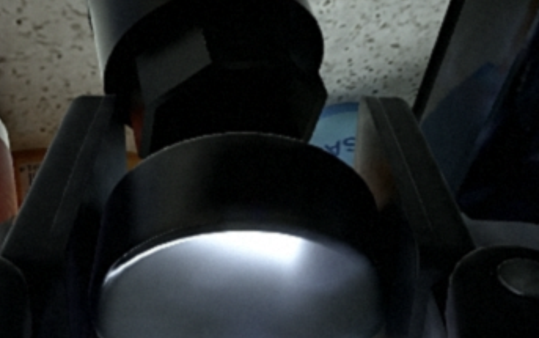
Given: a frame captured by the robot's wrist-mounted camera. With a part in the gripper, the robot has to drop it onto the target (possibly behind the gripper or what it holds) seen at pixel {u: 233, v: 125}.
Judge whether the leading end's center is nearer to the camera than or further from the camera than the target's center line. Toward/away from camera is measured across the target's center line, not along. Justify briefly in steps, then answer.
Leading end at [242, 226], target at [233, 125]
Gap along the axis ≈ 17.1 mm
Pushed straight on, it lands at [211, 117]
Its miss has a component of 13.8 px nearer to the camera
Scale that way ≈ 4.49 px/mm
Offset = 13.8 / 4.49 = 3.1 mm
=> nearer
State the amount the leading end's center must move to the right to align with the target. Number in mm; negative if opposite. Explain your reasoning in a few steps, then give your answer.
Leading end at [242, 226], target at [233, 125]
Gap along the axis ≈ 17.1 mm
Pushed straight on, it lands at [211, 117]
Its miss has a component of 18.8 px to the left
Scale that way ≈ 7.43 px/mm
Offset = 18.8 / 7.43 = 2.5 mm
=> 2.5
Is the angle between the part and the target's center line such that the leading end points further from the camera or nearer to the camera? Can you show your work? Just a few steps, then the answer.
If it were straight, the part would be seen about 61° from end-on
It's seen about 51° from end-on
Its rear end leans 61 - 51 = 10° nearer to the camera, so its leading end points further from the camera
=> further
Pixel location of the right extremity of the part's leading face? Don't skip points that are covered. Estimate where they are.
[377, 207]
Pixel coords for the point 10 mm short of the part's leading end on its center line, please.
[242, 298]
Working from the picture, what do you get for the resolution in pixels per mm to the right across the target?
7.3
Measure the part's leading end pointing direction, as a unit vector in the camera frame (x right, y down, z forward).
[-0.06, -0.66, 0.75]
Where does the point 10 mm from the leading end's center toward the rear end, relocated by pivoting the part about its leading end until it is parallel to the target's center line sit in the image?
[264, 302]
